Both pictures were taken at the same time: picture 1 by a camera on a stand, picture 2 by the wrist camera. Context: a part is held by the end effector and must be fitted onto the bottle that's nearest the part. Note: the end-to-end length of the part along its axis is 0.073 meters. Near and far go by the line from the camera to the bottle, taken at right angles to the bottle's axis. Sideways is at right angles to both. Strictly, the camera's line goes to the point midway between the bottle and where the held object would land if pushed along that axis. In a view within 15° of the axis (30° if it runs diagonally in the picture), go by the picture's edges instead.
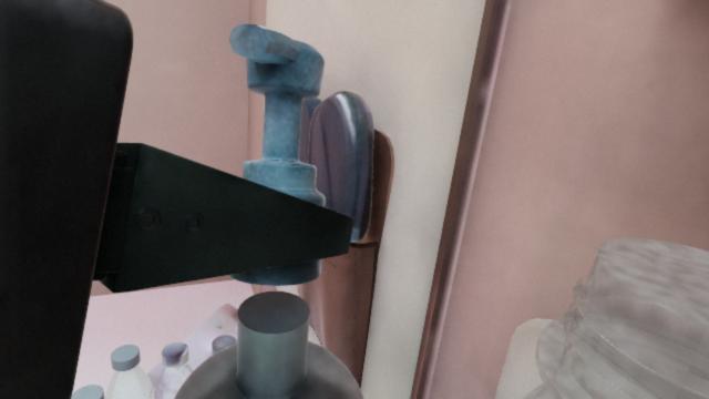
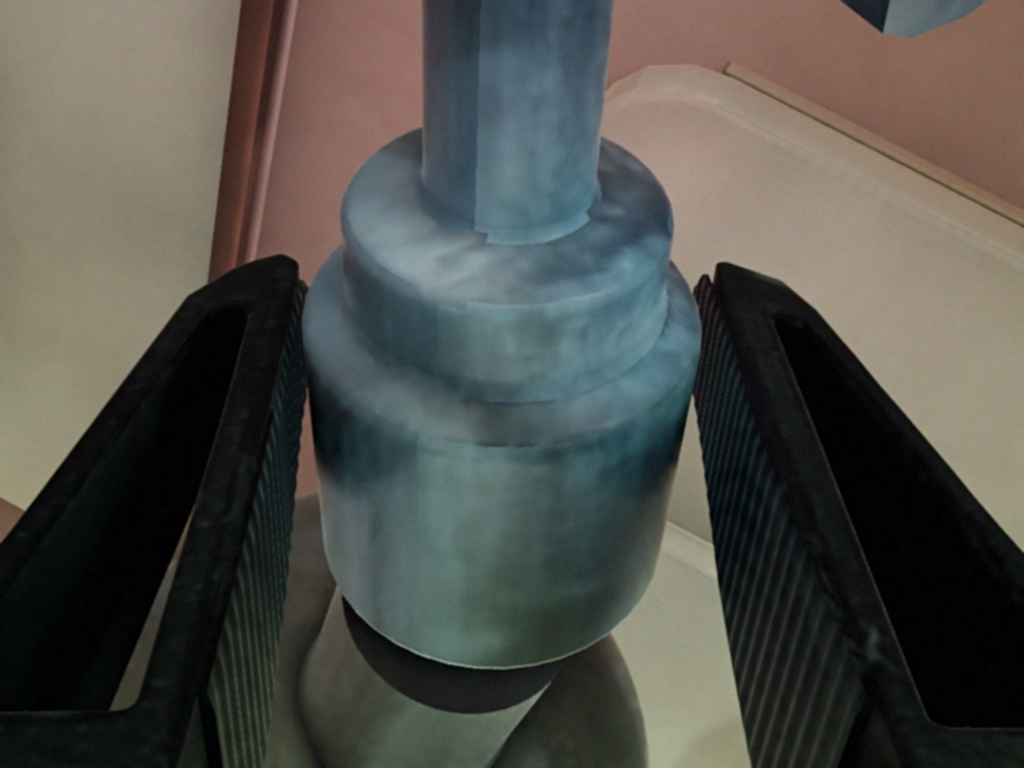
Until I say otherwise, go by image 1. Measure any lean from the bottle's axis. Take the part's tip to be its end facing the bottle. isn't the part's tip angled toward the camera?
yes

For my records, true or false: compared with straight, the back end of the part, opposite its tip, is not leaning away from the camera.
False

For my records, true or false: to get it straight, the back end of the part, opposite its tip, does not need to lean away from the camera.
True
